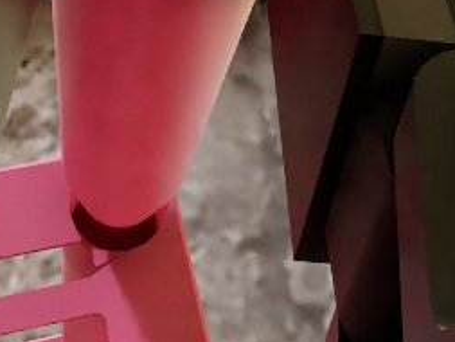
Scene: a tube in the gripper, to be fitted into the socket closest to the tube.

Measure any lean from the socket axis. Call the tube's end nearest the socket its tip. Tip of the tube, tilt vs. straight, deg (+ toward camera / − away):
-3.1°
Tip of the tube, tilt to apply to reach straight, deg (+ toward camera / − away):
3.1°
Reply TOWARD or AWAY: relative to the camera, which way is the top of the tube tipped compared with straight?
TOWARD
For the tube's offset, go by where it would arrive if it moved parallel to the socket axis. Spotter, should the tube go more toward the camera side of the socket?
Yes
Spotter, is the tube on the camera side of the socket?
No
